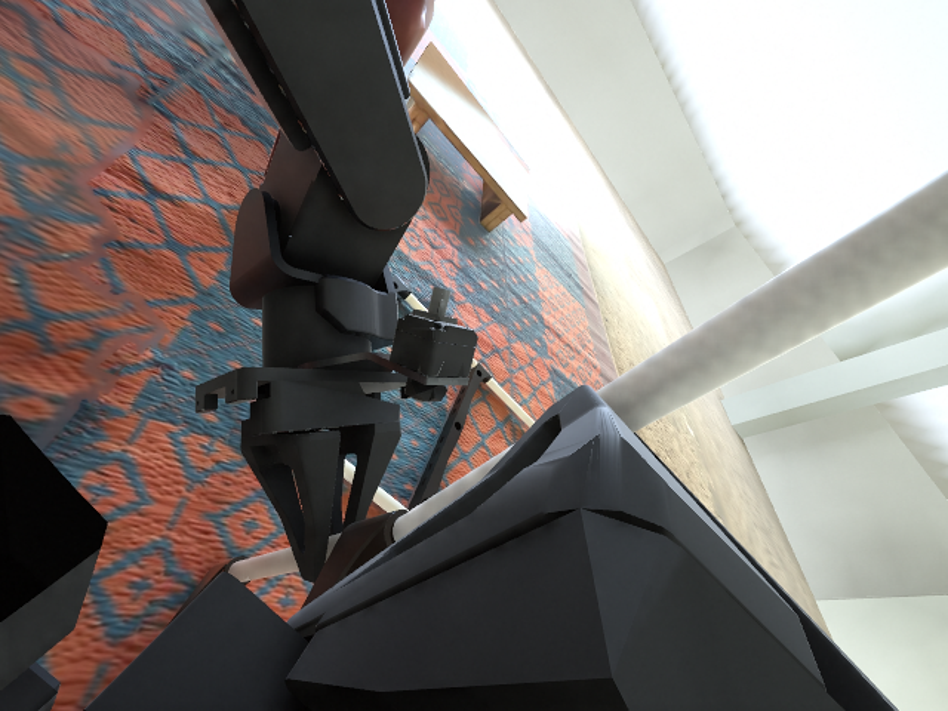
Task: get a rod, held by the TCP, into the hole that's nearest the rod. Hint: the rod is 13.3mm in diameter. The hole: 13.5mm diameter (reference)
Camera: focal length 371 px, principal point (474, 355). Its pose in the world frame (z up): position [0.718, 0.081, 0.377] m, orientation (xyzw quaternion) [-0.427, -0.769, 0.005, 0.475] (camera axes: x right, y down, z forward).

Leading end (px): (407, 532)
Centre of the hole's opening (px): (403, 533)
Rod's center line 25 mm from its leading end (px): (440, 512)
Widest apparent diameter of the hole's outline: 35 px
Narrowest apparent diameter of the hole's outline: 26 px
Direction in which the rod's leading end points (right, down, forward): [-0.61, 0.56, 0.56]
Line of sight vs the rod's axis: 33.2°
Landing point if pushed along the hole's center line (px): (403, 533)
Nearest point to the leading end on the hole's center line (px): (407, 532)

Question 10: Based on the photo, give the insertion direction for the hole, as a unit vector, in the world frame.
[0.00, 0.00, -1.00]

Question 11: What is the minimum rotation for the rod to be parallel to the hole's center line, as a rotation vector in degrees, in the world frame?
[-10, 4, 0]

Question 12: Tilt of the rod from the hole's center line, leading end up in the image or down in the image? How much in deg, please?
8.8° down

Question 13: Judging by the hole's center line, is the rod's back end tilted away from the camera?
No

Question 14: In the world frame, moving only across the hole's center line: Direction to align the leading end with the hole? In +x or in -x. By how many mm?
0.1 mm +x

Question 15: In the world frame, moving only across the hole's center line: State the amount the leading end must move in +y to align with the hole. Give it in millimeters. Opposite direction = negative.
0.2

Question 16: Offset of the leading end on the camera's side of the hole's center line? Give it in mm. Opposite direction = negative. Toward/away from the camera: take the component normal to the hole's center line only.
0.1

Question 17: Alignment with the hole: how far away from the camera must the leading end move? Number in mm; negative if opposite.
0.1

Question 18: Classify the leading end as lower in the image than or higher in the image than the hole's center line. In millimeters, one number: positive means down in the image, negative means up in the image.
-0.2
